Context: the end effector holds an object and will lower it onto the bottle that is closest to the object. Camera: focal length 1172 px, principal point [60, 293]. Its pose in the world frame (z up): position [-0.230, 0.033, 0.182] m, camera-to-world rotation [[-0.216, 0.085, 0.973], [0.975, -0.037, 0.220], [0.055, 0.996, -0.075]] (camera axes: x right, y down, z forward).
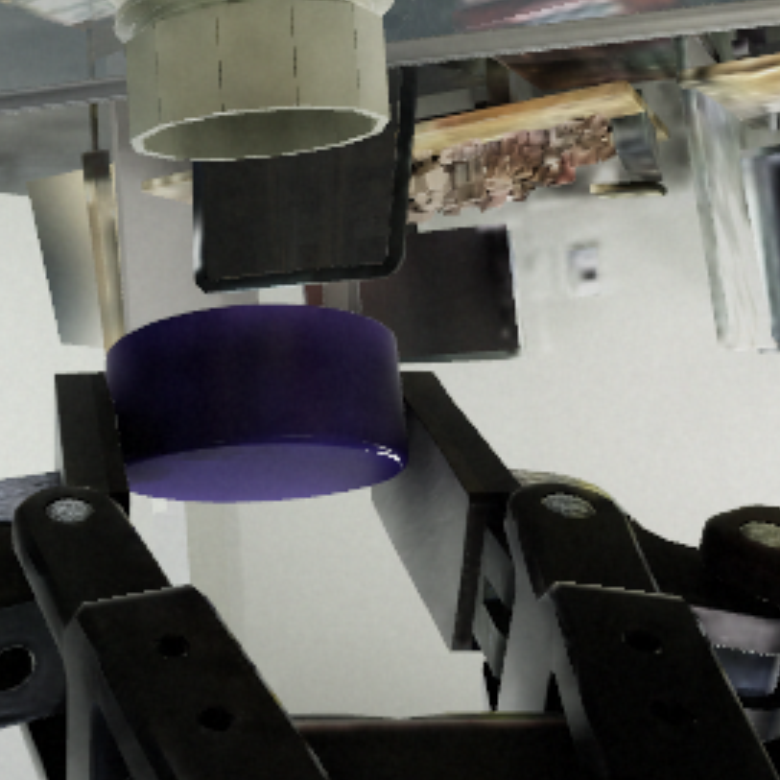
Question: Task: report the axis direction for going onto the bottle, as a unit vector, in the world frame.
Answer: [0.00, 0.00, -1.00]

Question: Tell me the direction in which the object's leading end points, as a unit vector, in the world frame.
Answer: [0.26, 0.09, -0.96]

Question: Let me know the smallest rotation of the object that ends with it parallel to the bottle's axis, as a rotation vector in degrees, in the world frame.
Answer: [-5, 15, 0]

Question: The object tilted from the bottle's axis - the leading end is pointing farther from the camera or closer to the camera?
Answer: farther

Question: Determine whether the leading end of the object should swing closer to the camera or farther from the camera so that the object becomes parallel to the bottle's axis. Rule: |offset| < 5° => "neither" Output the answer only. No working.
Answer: closer

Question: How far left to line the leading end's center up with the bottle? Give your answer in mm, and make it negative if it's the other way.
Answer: -4

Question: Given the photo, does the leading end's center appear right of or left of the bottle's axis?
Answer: left
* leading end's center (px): [245, 351]
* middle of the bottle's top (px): [257, 136]
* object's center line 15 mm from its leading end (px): [253, 457]
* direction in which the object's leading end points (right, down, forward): [-0.02, -0.94, 0.34]
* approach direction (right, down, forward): [-0.05, -1.00, 0.08]
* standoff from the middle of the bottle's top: 30 mm
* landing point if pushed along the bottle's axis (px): [231, 138]
